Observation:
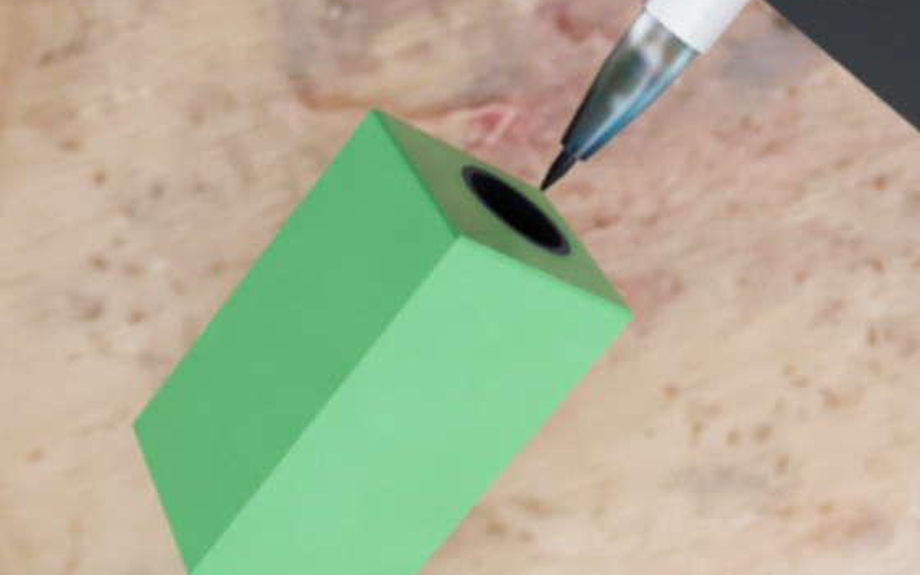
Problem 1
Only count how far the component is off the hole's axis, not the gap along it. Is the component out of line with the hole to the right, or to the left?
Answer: right
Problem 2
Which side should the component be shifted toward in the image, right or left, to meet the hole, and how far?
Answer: Left, 0.8 mm
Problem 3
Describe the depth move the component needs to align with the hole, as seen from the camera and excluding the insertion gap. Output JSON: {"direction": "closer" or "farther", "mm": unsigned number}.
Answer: {"direction": "closer", "mm": 3.3}
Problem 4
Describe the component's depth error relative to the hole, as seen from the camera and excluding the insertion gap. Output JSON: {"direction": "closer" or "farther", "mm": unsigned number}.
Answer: {"direction": "farther", "mm": 3.3}
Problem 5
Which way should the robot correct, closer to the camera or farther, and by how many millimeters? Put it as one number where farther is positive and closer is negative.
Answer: -3.3 mm
